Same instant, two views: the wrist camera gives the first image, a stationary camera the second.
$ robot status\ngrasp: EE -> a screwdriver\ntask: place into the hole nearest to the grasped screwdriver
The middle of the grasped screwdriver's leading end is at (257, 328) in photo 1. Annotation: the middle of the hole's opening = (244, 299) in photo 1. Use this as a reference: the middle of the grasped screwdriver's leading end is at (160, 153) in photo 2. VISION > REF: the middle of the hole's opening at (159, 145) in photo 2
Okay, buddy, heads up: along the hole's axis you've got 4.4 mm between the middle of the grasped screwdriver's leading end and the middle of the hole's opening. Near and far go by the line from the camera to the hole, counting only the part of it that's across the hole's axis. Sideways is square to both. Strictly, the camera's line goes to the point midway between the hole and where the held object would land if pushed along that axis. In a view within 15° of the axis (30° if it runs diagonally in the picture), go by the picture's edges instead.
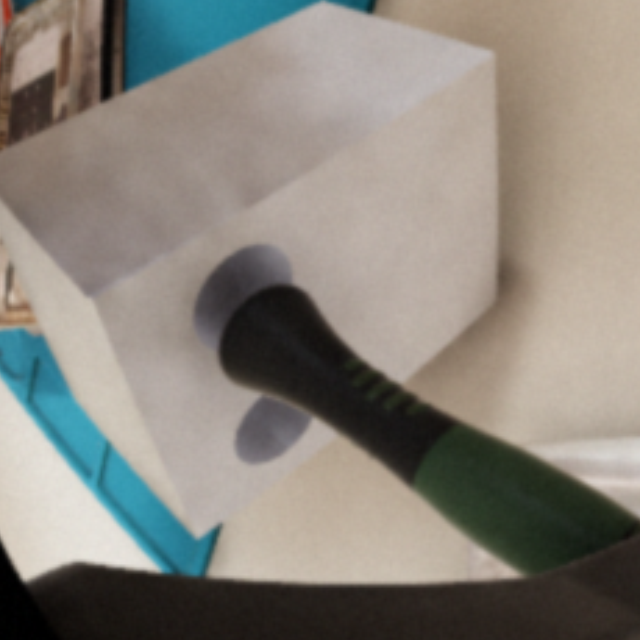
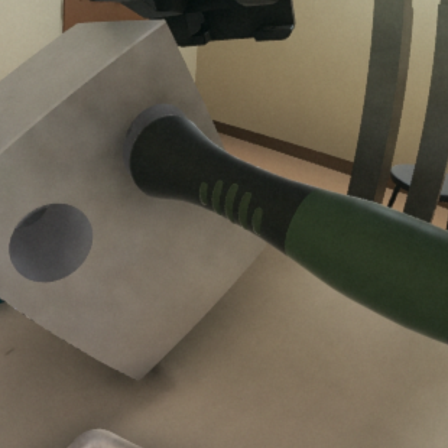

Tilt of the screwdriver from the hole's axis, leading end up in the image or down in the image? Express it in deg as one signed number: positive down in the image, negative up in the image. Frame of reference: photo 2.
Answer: 0.0
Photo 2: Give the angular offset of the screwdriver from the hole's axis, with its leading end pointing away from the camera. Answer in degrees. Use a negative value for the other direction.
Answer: -0.6
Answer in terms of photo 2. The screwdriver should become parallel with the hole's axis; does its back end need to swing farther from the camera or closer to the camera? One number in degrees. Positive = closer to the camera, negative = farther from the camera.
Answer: +0.6
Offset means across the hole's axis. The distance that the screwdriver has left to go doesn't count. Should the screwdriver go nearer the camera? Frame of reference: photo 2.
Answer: No
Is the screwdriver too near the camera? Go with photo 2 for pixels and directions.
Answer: Yes
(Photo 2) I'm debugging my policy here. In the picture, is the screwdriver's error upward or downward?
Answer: Downward
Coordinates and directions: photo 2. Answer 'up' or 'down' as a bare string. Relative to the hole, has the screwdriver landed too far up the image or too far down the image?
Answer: down
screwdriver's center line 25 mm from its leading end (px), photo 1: (374, 413)
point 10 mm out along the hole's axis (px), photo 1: (285, 330)
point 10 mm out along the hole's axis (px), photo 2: (187, 158)
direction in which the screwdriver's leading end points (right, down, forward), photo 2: [-0.61, -0.26, 0.75]
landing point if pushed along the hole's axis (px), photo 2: (148, 148)
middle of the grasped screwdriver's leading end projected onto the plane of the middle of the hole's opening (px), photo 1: (240, 315)
